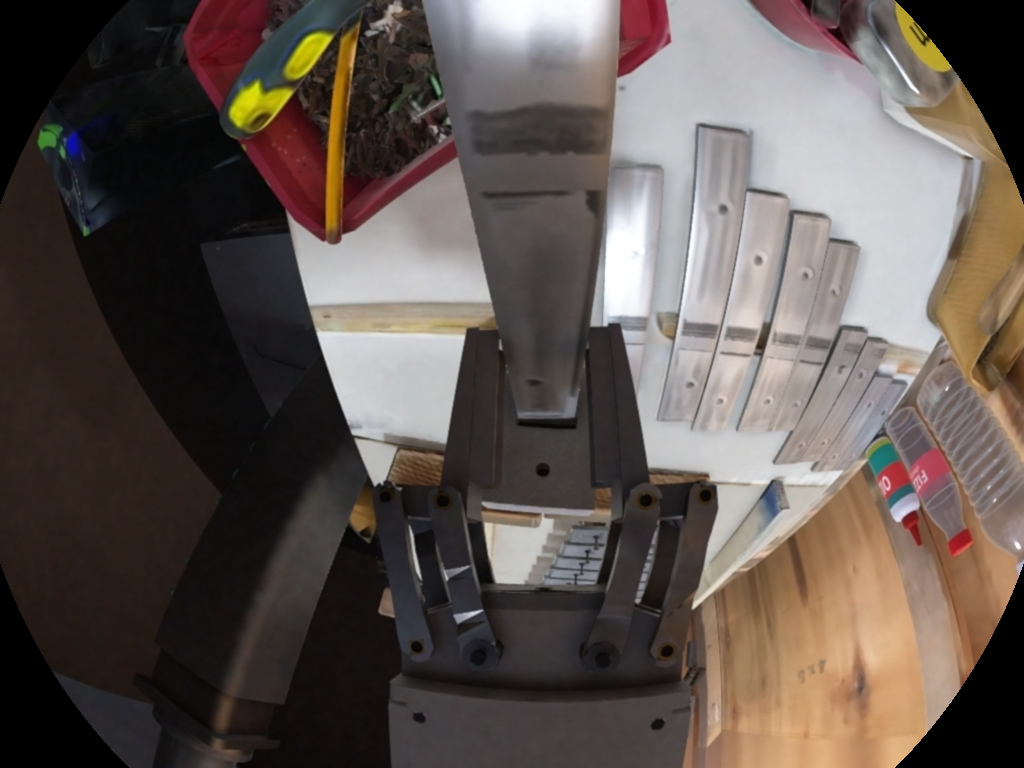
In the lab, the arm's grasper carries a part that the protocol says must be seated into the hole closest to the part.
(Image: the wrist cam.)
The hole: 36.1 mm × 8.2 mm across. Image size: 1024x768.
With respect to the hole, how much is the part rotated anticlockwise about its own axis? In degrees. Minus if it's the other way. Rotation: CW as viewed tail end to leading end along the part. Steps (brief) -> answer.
Across its leading end, its midline runs from [517, 414] to [574, 413]
Matched to the hole, that would run from [518, 412] to [574, 415]
So it's rolled about 5° anticlockwise
=> 5

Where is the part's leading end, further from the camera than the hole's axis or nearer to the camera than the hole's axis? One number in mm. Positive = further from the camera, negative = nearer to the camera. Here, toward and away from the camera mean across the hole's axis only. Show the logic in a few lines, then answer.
Leading end at [546, 413], hole at [546, 421]
Gap along the axis ≈ 3.6 mm
Pushed straight in, it lands at [546, 416]
Its miss has a component of 5.6 px further from the camera
Scale that way ≈ 1.61 px/mm
Offset = 5.6 / 1.61 = 3.5 mm
=> 3.5

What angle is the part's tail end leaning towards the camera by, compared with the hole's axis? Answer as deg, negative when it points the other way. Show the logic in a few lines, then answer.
If it were straight, the part would be seen about 20° from end-on
It's seen about 20° from end-on
Its tail end leans 20 - 20 = 0°
=> 0
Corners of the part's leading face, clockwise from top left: [518, 410], [574, 409], [574, 417], [517, 418]
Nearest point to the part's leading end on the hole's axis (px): [546, 419]
